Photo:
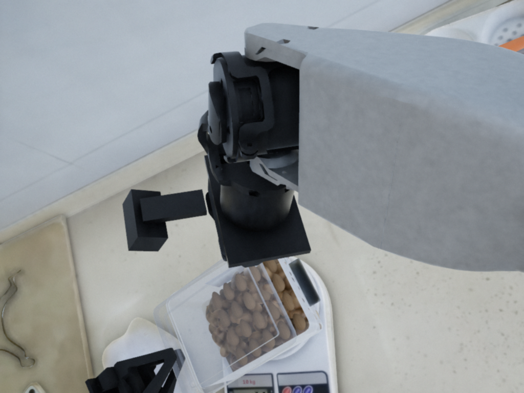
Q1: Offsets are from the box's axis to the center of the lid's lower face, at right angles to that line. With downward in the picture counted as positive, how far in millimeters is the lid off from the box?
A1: +12.7 mm
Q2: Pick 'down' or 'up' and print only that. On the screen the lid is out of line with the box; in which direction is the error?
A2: down
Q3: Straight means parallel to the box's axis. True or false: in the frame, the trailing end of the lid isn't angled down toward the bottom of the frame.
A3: False
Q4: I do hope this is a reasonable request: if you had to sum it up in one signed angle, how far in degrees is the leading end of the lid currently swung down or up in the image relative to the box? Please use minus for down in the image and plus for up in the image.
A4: +4°
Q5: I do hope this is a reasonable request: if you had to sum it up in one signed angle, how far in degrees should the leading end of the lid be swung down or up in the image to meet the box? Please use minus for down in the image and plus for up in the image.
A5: -4°
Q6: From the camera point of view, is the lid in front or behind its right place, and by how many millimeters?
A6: Behind, 5.7 mm
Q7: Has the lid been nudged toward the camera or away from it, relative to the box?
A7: Away from it
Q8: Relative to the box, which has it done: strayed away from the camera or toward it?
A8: away
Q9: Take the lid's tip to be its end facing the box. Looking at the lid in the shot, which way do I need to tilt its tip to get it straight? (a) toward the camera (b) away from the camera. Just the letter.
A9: b
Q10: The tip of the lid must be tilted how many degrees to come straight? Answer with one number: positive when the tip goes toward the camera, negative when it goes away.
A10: -8°
